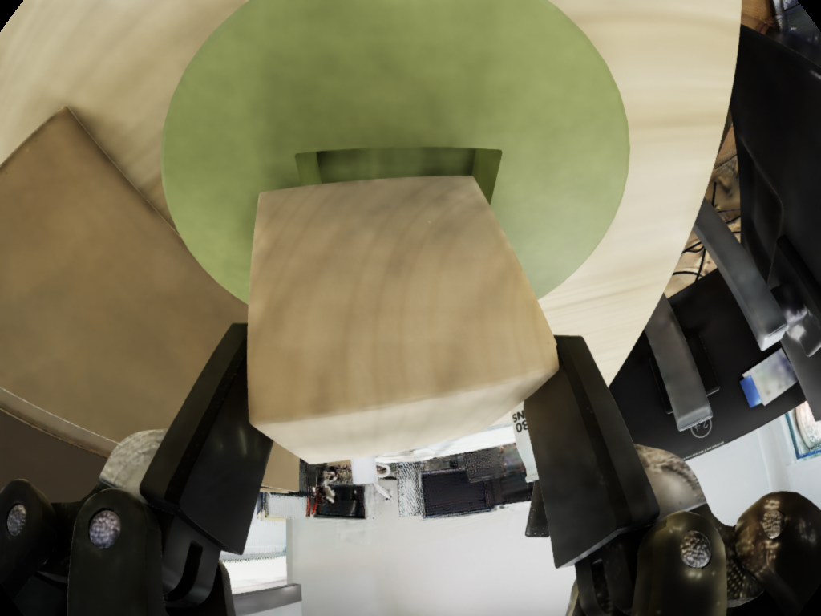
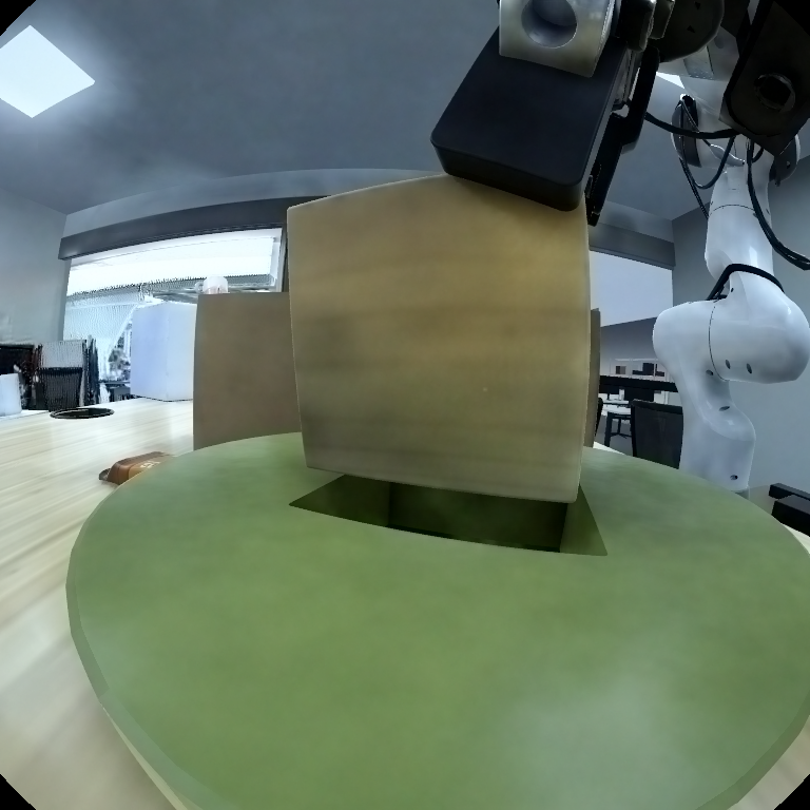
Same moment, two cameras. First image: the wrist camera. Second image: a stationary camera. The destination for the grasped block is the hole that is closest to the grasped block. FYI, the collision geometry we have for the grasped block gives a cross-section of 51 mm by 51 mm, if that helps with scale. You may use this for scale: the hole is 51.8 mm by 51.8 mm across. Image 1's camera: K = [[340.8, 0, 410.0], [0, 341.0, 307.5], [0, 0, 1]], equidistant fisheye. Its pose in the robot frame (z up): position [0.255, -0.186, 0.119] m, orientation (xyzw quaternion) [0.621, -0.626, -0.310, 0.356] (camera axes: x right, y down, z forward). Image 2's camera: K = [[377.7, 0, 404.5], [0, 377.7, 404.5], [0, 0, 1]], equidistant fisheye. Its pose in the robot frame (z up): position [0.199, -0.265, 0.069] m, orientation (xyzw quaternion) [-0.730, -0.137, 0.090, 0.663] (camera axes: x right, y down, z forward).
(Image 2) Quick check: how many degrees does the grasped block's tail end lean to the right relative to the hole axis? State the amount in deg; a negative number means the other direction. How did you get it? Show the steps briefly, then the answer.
Leading end at [462, 440]
50 mm back along its center line: [457, 218]
If it were straight, that would be at [472, 228]
The difference has a component of 14.5 px to the left
At about 4.43 px/mm, that's 14.5 / 4.43 = 3.3 mm
Its tail end leans asin(3.3 / 50) = 4° that way, so its leading end points to the right
Final answer: -4
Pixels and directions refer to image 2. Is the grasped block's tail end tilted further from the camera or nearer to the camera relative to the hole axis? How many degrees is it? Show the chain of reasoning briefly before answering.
Leading end at [462, 440]
50 mm back along its center line: [457, 218]
If it were straight, that would be at [472, 228]
The difference has a component of 12.1 px nearer to the camera
At about 1.61 px/mm, that's 12.1 / 1.61 = 7.5 mm
Its tail end leans asin(7.5 / 50) = 9° that way, so its leading end points further from the camera
Final answer: Nearer, 9°
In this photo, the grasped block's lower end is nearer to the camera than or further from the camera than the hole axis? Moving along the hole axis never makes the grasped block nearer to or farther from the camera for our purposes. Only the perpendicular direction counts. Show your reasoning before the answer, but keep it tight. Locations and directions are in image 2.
Image 2: leading end at [462, 440], hole at [464, 486]
Image 1: leading end at [368, 251], hole at [399, 224]
Let g be the gap along the axis, d the offset away from image 2's camera, and s the offset to the right in image 2
s ≈ -1.3 mm
In image 2 it looks 10.4 mm out along the axis: 0.95 g + 0.3 d = 10.4
In image 1 it looks -9.1 mm across the axis (right is positive): -0.99 d - 0.11 s = -9.1
Solving: g = 8.0 mm, d = 9.3 mm
Final answer: Further
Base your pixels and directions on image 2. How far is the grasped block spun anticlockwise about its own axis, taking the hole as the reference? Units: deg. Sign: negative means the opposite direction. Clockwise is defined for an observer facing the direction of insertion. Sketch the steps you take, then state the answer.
Across its leading end, its midline runs from [364, 431] to [573, 449]
Matched to the hole, that would run from [361, 433] to [573, 446]
So it's rolled about 4° clockwise
Final answer: -4
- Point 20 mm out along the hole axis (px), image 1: [402, 277]
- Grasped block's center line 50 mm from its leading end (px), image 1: [405, 430]
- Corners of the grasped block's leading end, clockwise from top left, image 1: [258, 191], [473, 174], [439, 292], [294, 311]
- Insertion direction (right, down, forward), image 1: [-0.06, -0.83, 0.56]
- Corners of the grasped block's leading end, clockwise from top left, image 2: [304, 468], [404, 407], [571, 418], [576, 505]
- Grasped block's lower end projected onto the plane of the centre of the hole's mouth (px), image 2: [459, 474]
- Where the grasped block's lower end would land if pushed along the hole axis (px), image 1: [368, 232]
